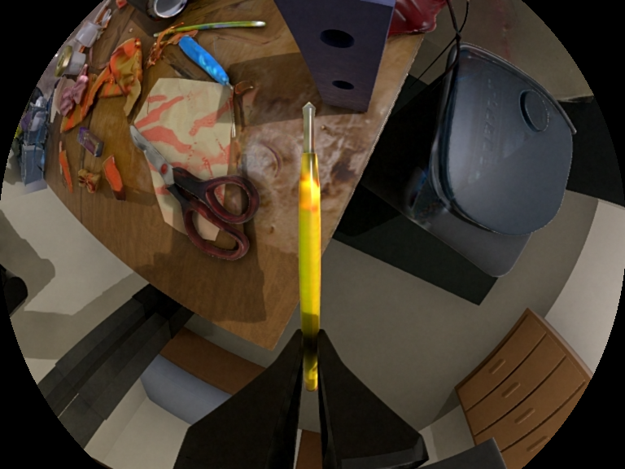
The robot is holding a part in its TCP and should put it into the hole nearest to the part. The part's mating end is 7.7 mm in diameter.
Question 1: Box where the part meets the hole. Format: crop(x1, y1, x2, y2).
crop(210, 0, 440, 230)
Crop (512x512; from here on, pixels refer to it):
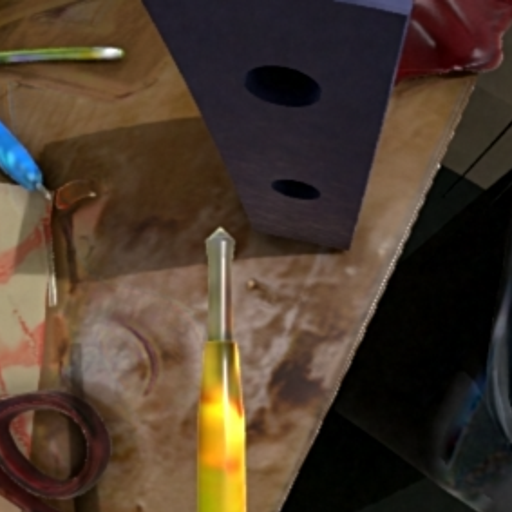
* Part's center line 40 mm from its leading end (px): (221, 477)
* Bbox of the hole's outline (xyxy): [242, 65, 321, 107]
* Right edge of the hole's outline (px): (321, 97)
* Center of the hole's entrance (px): (282, 87)
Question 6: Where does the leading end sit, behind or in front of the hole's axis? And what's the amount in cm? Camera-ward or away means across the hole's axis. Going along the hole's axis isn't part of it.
Behind, 0.37 cm
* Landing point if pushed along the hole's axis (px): (254, 92)
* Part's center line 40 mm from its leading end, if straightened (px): (169, 472)
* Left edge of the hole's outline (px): (242, 78)
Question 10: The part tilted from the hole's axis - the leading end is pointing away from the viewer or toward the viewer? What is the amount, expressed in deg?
0 deg
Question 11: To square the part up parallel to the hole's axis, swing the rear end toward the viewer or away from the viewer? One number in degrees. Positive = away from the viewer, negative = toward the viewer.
0
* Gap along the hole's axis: 2.62 cm
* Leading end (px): (220, 227)
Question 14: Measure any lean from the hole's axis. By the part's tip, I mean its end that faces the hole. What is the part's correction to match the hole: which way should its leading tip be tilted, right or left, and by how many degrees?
Right, 12 degrees
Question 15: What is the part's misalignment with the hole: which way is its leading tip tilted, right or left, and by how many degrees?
Left, 12 degrees
